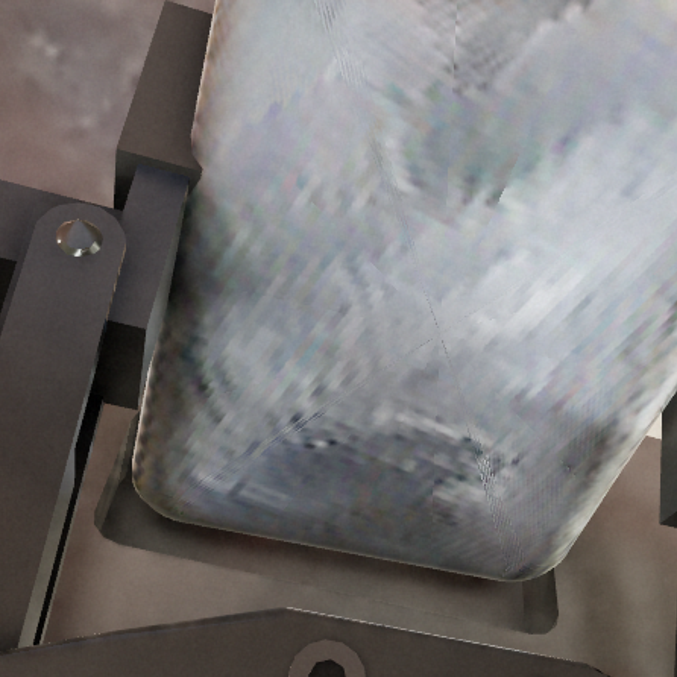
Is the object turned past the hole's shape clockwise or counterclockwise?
counterclockwise
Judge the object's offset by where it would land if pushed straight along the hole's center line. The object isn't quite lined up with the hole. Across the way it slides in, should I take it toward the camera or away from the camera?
toward
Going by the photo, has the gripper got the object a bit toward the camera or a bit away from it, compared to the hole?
A bit away from the camera, 1.0 mm.
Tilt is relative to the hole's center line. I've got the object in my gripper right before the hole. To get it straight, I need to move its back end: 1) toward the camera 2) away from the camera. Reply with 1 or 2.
2
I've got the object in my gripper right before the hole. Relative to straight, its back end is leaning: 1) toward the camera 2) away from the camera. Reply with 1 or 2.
1
